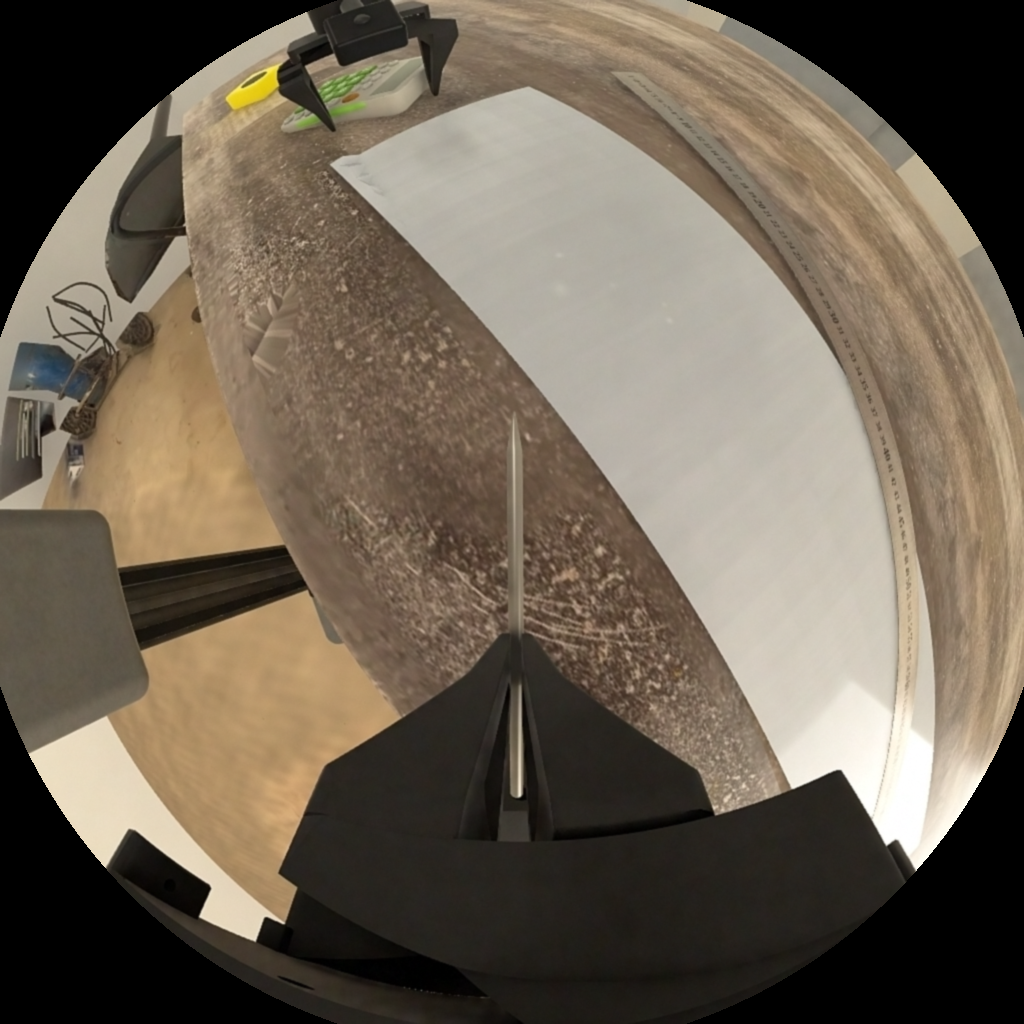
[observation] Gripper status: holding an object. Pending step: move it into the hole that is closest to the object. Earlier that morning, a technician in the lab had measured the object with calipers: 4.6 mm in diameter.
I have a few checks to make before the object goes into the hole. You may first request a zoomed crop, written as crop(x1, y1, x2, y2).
crop(470, 720, 600, 850)
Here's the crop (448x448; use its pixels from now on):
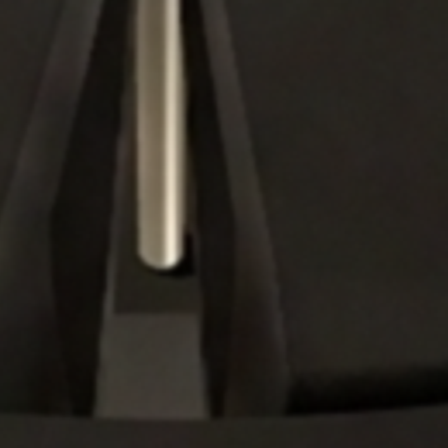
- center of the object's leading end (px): [161, 257]
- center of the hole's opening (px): [179, 255]
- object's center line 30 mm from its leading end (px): [160, 43]
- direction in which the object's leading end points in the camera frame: [0.01, 1.00, 0.01]
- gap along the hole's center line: 6.0 mm
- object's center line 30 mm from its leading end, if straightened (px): [154, 41]
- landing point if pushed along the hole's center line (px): [162, 294]
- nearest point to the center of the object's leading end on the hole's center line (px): [178, 218]
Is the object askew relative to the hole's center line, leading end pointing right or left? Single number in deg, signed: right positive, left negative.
-1
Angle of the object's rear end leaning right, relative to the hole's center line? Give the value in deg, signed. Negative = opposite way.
+1
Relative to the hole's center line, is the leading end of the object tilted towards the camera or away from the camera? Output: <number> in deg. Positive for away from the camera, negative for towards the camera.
+1
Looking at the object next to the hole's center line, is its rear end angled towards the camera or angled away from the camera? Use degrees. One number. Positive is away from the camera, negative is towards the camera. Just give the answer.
-1
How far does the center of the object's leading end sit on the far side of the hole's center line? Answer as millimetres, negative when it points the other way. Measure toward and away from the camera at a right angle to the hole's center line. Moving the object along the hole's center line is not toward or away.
-6.7
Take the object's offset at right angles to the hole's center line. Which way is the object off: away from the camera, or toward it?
toward
